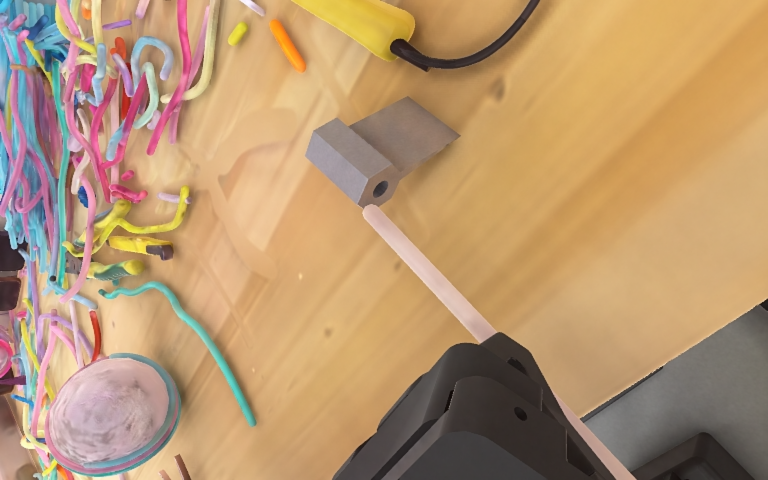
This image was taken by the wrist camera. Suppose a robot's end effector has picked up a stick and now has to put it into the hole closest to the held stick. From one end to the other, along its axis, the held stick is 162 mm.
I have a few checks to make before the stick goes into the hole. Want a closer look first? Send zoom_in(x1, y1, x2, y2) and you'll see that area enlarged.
zoom_in(310, 170, 420, 280)
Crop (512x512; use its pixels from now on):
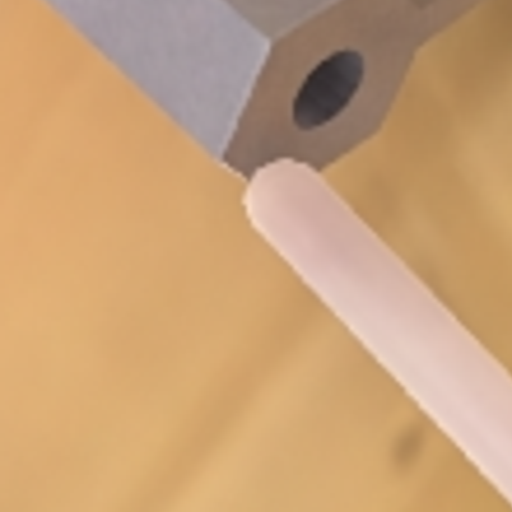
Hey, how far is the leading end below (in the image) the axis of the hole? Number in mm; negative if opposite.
10
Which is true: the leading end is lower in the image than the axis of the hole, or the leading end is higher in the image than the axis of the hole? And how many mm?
lower, 10 mm
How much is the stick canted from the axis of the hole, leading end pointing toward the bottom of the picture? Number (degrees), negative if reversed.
-4
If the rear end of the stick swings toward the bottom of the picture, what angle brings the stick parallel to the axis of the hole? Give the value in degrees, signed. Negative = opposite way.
-4
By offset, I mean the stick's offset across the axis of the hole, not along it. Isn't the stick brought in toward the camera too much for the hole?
Yes
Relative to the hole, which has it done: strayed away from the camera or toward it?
toward
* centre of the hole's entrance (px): (328, 89)
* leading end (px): (262, 175)
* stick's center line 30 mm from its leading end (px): (464, 391)
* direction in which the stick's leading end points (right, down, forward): [-0.62, -0.67, 0.41]
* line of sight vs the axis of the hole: 60 degrees
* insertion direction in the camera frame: [-0.66, -0.62, 0.43]
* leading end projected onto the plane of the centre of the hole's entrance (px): (234, 148)
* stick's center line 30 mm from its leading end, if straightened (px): (478, 374)
